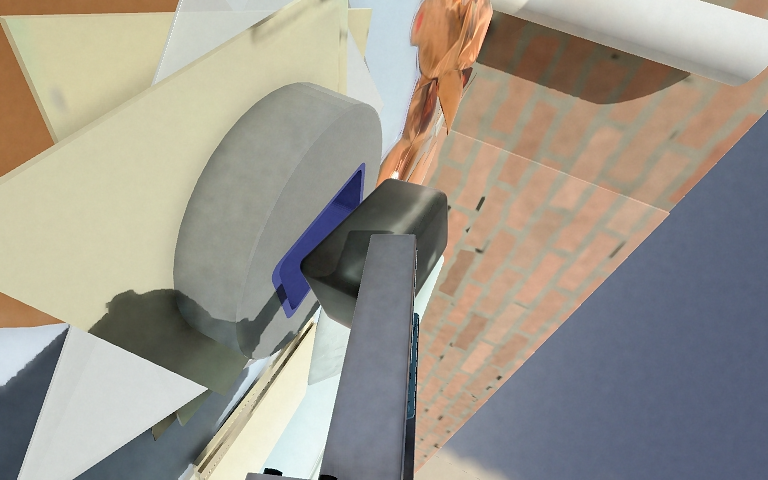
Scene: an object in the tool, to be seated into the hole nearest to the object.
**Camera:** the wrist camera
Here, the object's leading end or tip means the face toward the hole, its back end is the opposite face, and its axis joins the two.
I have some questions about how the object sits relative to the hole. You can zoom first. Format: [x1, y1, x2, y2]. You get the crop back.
[180, 120, 460, 400]
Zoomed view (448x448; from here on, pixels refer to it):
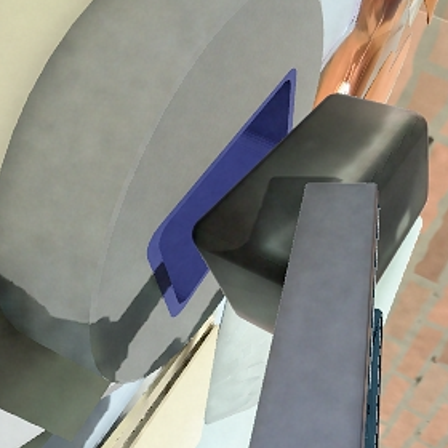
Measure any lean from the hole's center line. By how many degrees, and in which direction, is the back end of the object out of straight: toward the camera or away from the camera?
18°, toward the camera
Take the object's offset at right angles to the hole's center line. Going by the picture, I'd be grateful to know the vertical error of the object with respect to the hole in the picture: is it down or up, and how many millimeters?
Up, 4 mm
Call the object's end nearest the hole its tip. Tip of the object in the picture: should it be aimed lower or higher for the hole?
higher
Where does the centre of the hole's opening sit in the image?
(237, 186)
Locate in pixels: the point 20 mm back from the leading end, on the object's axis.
(328, 212)
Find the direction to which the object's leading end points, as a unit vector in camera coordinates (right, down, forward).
[-0.85, -0.30, 0.44]
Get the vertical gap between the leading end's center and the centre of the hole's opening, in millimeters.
16
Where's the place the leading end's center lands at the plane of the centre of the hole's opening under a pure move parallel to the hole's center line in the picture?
(241, 176)
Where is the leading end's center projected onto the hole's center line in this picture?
(276, 203)
